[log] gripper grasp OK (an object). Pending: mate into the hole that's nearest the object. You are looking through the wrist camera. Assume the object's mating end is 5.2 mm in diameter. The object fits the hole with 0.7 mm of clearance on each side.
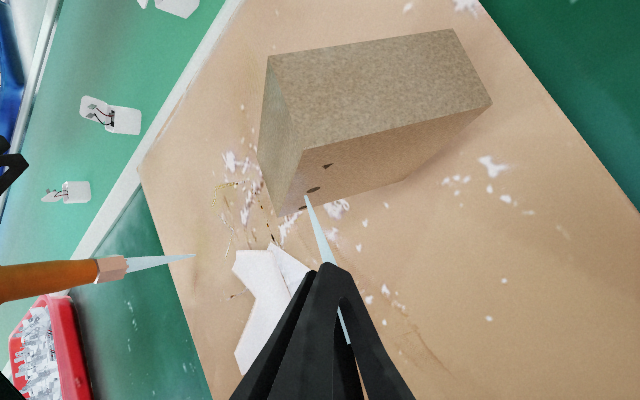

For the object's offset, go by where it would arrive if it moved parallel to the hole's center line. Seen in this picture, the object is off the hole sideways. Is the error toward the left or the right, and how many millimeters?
Toward the left, 4 mm
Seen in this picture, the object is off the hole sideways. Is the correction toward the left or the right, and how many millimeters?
Toward the right, 4 mm
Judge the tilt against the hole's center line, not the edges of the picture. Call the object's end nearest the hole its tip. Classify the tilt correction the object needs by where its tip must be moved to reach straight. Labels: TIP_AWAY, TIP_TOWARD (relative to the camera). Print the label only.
TIP_TOWARD
